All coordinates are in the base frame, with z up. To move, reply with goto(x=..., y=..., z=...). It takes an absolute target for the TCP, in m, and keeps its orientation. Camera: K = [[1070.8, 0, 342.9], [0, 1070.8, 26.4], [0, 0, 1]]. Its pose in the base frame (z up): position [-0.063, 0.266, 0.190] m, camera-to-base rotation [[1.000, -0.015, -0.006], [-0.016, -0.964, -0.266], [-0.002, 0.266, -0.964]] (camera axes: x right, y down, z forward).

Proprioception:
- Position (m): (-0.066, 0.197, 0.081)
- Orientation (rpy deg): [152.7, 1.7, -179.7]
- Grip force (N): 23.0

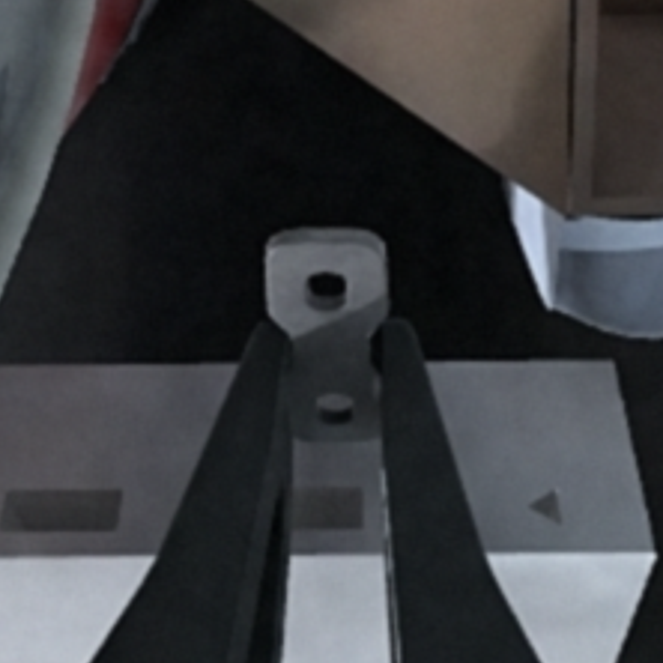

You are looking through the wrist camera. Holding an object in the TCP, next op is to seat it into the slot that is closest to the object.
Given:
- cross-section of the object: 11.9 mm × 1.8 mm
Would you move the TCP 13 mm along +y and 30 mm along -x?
goto(x=-0.096, y=0.210, z=0.081)
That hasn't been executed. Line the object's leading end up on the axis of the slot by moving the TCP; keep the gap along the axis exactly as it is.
goto(x=-0.071, y=0.198, z=0.078)
